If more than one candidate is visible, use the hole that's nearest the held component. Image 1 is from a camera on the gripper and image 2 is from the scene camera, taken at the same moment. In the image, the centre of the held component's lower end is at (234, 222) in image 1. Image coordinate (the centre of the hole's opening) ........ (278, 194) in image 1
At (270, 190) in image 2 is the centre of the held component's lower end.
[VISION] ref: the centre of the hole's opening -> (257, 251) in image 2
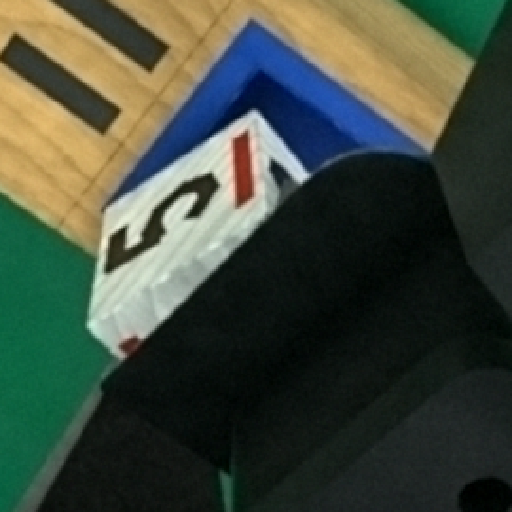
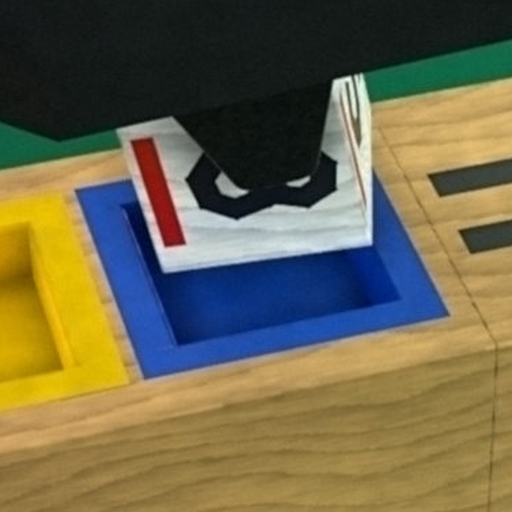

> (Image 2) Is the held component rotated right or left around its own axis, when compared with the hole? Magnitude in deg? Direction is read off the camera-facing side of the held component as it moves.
left, 18°
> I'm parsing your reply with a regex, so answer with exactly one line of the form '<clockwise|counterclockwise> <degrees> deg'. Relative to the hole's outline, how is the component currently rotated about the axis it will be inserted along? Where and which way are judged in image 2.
clockwise 18 deg
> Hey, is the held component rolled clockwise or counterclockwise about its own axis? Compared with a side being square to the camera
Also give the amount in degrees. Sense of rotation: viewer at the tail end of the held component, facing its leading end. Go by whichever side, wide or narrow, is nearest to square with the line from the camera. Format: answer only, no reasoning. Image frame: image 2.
clockwise, 11°
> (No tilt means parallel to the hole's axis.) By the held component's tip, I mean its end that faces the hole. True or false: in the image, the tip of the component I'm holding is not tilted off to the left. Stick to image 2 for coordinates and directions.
True
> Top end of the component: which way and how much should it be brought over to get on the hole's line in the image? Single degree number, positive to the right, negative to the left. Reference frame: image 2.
11°
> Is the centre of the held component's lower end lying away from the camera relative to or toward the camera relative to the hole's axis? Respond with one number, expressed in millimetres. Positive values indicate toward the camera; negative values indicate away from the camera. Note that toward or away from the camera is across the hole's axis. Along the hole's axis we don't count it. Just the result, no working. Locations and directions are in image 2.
-6.8
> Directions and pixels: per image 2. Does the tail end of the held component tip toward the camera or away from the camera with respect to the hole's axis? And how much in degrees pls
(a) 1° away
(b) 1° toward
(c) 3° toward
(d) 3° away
c
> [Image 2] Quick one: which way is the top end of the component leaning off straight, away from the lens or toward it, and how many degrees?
Toward the lens, 3°
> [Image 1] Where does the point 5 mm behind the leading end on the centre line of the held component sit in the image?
(235, 239)
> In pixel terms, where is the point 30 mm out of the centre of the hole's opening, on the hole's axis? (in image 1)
(259, 285)
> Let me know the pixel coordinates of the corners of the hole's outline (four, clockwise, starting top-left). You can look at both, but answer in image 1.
(258, 66), (414, 182), (296, 312), (146, 207)
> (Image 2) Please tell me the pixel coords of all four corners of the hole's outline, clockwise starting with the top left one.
(121, 205), (331, 166), (398, 298), (176, 344)
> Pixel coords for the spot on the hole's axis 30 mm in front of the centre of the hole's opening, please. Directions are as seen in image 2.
(251, 81)
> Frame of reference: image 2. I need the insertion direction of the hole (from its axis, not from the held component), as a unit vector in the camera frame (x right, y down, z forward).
[-0.04, 0.76, 0.65]
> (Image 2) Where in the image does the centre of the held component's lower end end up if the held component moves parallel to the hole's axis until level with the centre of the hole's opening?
(270, 221)
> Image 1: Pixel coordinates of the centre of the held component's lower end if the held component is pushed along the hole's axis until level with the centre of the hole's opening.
(238, 207)
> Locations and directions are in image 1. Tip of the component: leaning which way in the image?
Left
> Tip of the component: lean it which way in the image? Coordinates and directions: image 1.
Right
